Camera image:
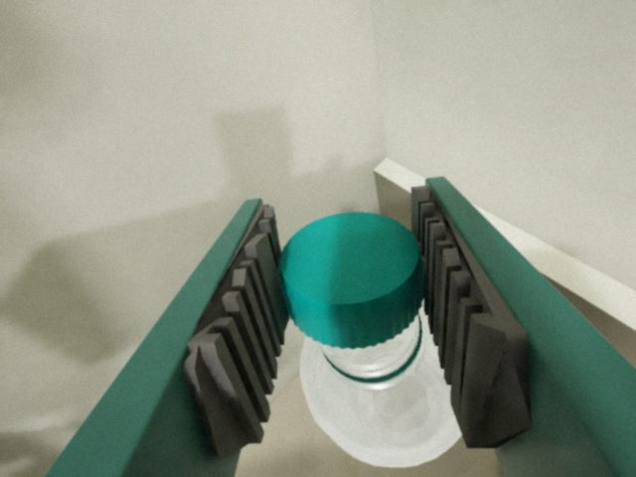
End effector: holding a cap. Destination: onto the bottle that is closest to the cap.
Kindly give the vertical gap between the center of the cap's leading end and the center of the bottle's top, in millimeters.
10.9

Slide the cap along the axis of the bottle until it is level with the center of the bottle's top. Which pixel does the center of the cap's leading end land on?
(359, 304)

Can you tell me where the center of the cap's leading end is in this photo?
(352, 289)

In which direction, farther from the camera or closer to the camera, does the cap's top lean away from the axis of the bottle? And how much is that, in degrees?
18 deg farther

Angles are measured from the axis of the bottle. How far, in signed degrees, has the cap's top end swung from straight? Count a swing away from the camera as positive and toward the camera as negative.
+18°

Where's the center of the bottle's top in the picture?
(362, 314)

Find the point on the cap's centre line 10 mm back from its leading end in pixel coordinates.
(348, 257)

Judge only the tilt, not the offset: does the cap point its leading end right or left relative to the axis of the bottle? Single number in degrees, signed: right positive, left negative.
-11

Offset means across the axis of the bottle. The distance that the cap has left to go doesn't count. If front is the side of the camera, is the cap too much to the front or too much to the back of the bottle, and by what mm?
Too much to the back, 2.8 mm.

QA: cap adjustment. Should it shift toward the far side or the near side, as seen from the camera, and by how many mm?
Near side, 2.8 mm
